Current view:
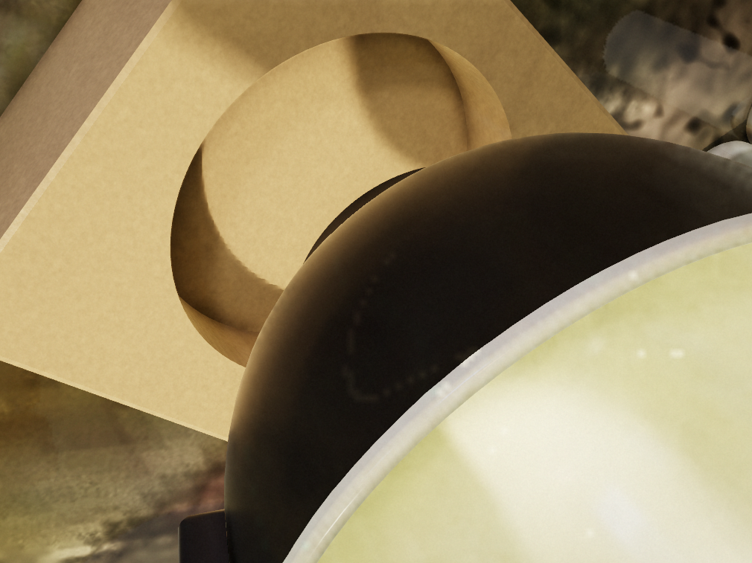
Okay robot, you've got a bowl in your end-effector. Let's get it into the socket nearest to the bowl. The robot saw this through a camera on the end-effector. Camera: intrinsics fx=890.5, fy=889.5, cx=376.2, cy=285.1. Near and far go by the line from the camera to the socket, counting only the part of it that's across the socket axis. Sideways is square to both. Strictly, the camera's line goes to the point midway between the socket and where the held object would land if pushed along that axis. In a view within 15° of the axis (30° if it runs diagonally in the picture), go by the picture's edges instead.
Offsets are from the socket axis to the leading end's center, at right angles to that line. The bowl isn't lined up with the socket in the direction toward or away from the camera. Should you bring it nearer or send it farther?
Farther

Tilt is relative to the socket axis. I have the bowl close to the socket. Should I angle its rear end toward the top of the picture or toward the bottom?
Top

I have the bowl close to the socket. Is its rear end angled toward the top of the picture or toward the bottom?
Bottom
